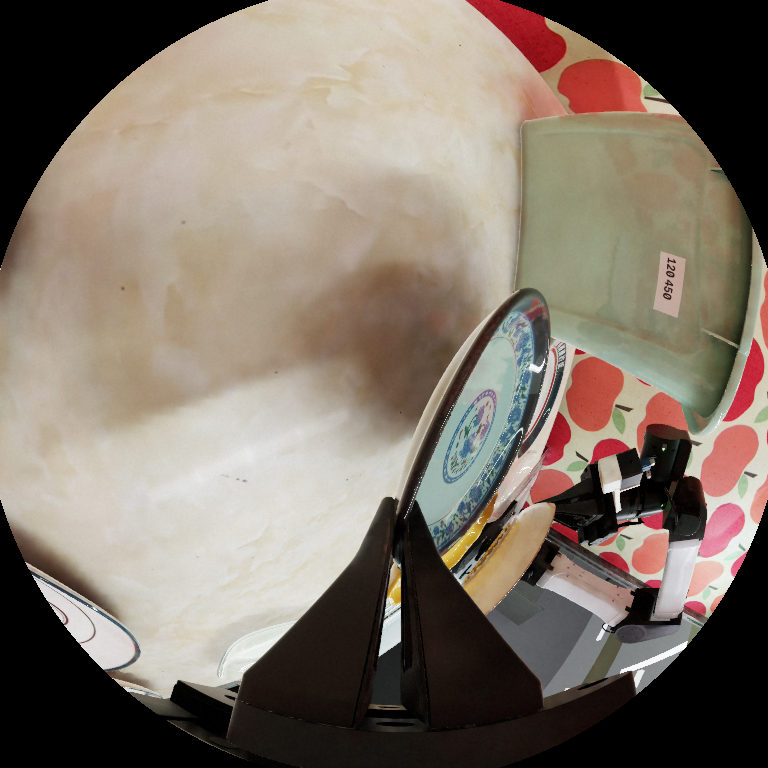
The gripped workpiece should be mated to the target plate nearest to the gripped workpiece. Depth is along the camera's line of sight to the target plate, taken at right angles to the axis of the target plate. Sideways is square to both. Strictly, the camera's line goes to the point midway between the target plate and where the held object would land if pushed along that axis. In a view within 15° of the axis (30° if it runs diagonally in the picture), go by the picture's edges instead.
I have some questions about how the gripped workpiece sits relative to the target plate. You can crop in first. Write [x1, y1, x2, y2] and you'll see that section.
[350, 410, 610, 670]
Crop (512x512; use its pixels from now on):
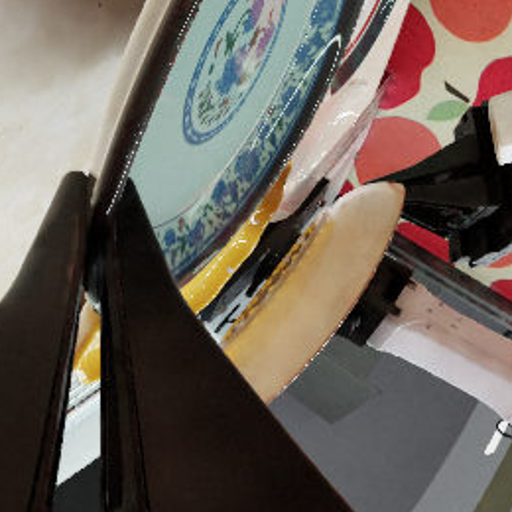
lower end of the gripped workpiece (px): (272, 279)
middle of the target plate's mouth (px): (195, 277)
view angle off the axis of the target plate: 78 degrees
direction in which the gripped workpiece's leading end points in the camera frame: [-0.71, -0.42, 0.57]
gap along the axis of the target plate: 41 mm
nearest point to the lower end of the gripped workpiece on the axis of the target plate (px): (243, 315)
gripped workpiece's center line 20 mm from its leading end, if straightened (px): (297, 297)
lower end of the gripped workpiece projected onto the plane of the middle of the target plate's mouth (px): (222, 242)
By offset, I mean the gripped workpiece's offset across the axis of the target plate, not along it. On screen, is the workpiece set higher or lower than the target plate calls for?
higher
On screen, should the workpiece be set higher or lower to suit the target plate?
lower
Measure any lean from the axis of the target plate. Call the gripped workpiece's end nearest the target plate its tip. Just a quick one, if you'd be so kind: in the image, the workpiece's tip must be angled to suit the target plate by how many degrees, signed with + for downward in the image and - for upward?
-2°
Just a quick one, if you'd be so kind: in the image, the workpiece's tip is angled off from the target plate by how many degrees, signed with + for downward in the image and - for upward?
+2°
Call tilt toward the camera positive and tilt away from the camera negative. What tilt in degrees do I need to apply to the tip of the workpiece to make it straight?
-9°
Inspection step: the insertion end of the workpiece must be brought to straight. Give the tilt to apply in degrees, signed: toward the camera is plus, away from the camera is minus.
-9°
